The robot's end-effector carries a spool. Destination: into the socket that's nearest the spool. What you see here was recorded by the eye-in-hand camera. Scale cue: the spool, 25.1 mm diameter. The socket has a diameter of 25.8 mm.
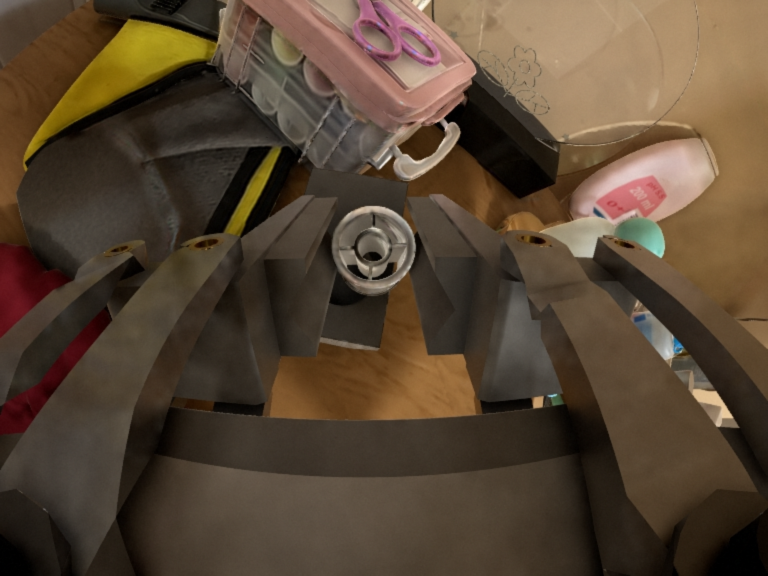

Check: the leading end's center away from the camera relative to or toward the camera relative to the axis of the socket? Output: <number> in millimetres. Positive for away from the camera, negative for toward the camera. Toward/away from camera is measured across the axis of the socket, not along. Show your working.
Leading end at [372, 263], socket at [343, 273]
Gap along the axis ≈ 4.7 mm
Pushed straight in, it lands at [371, 266]
Its miss has a component of 4.4 px away from the camera
Scale that way ≈ 2.44 px/mm
Offset = 4.4 / 2.44 = 1.8 mm
Final answer: 1.8
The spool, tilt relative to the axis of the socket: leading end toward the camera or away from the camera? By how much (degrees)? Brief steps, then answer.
If it were straight, the spool would be seen about 17° from end-on
It's seen about 8° from end-on
Its tail end leans 17 - 8 = 9° toward the camera, so its leading end points away from the camera
Final answer: away, 9°
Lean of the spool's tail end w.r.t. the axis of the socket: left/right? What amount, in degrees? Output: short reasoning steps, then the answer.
Leading end at [372, 263]
30 mm back along its center line: [373, 248]
If it were straight, that would be at [374, 234]
The difference has a component of 2.5 px left
At about 3.38 px/mm, that's 2.5 / 3.38 = 0.7 mm
Its tail end leans asin(0.7 / 30) = 1° that way, so its leading end points right
Final answer: left, 1°
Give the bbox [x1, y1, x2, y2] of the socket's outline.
[310, 242, 375, 305]
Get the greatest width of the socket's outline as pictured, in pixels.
65 px
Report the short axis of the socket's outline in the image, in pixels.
63 px
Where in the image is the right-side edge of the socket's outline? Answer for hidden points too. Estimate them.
[375, 270]
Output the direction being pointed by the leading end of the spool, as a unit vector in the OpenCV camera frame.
[-0.04, 0.07, 1.00]
